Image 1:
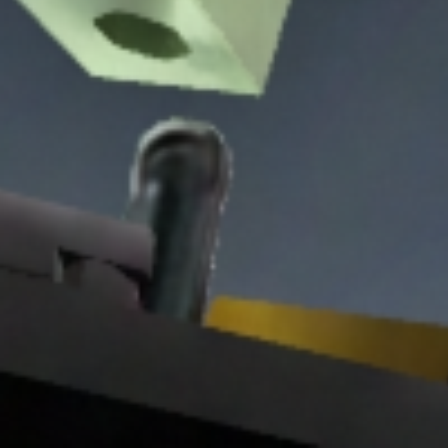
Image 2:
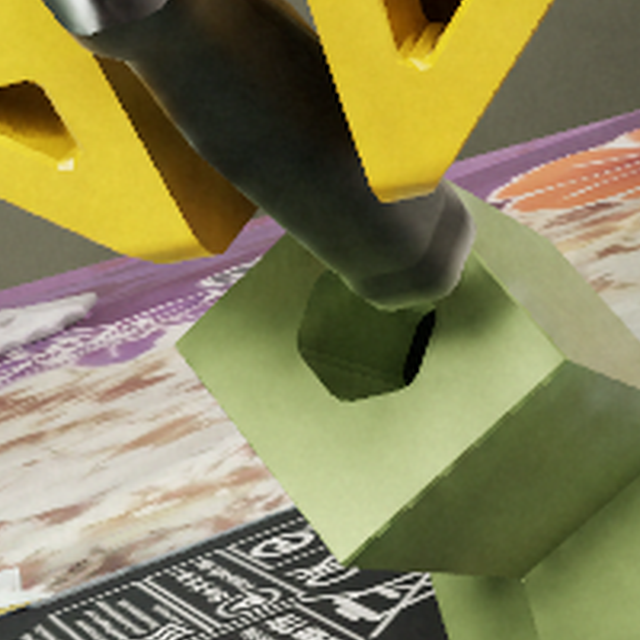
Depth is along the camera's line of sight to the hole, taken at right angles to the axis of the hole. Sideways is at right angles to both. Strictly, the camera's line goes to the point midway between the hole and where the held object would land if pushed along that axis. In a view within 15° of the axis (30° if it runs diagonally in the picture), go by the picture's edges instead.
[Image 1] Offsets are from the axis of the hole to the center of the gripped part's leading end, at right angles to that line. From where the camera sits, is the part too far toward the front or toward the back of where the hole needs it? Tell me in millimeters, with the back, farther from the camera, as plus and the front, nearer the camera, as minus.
-2.4 mm

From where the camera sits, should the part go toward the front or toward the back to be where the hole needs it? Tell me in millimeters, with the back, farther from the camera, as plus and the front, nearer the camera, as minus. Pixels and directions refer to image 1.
+2.4 mm

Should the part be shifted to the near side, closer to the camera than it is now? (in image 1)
No

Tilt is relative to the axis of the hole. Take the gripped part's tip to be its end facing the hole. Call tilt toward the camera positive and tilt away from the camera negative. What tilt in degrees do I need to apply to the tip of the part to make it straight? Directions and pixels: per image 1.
+6°

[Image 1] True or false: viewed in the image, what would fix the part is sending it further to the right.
False

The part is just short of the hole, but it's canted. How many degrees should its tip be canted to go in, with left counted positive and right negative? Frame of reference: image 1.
-6°

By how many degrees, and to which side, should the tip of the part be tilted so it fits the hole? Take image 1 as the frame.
6° to the right

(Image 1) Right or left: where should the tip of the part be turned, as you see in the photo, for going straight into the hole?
right
